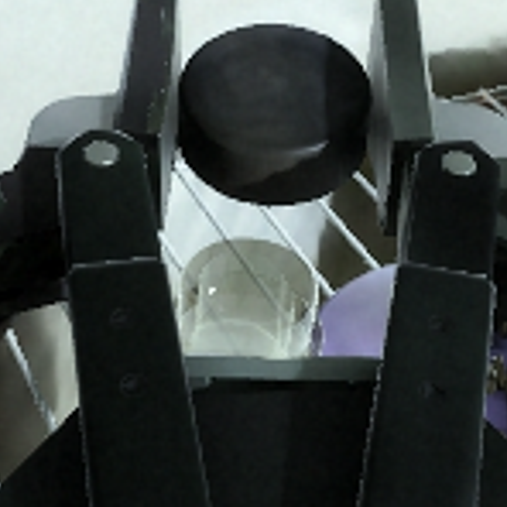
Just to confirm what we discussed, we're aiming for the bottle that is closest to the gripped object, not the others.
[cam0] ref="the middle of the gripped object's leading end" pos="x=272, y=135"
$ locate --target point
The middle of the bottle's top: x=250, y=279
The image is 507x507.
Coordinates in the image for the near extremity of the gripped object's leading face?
x=263, y=207
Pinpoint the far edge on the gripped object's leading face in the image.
x=280, y=71
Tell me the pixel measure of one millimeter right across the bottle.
5.6
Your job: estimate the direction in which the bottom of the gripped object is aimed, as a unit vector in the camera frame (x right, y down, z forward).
[-0.04, 0.69, 0.72]
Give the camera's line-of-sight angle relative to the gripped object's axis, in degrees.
44°
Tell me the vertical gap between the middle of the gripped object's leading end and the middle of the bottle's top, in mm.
33.2 mm
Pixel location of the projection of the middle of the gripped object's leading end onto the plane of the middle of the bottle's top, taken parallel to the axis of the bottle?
x=251, y=287
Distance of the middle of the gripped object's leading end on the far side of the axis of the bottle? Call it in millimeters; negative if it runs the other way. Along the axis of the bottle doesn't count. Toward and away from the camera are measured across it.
-2.0
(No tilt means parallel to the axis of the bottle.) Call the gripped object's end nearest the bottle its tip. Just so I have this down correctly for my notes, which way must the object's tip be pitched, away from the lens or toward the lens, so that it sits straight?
Toward
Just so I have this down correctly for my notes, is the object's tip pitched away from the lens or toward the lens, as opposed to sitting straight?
Away
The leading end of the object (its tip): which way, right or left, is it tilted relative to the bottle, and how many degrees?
Right, 4°
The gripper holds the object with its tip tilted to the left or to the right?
The tip is tilted to the right.
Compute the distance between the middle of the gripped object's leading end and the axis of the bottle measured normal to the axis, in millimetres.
2.0 mm
